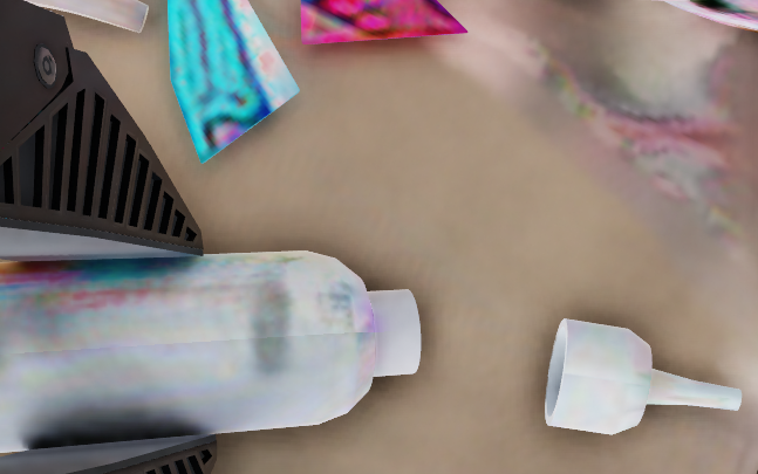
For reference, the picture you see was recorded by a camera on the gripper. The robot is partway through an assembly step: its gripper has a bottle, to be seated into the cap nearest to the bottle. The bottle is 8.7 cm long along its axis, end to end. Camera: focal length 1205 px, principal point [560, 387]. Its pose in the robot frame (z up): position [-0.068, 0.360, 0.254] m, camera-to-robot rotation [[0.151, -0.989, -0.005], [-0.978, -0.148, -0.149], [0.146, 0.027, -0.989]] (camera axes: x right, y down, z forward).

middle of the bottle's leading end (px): [409, 331]
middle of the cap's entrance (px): [556, 371]
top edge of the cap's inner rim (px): [563, 326]
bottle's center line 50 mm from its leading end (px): [120, 350]
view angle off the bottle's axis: 76°
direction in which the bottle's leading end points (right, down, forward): [0.93, -0.08, 0.36]
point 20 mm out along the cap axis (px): [447, 355]
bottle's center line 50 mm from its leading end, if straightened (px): [128, 287]
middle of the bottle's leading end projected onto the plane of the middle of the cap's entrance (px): [555, 354]
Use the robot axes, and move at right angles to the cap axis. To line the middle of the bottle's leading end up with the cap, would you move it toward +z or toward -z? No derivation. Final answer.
+z
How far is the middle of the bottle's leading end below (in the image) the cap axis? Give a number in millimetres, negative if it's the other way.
-3.2
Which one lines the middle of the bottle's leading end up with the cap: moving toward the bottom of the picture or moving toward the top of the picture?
down
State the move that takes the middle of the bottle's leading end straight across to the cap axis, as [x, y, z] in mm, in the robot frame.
[-3.3, 0.0, 4.3]
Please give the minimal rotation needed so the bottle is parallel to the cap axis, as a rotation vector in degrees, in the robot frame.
[-13, 0, -13]
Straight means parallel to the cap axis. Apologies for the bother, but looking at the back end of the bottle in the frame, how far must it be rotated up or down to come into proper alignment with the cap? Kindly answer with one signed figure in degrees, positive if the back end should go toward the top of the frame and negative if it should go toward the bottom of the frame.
+12°
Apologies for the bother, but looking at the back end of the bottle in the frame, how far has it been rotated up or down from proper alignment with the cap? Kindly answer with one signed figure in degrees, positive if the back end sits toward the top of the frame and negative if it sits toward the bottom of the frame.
-12°
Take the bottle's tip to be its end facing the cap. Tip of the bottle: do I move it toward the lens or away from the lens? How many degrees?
Toward the lens, 13°
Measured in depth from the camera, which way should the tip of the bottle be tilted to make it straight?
Toward the camera
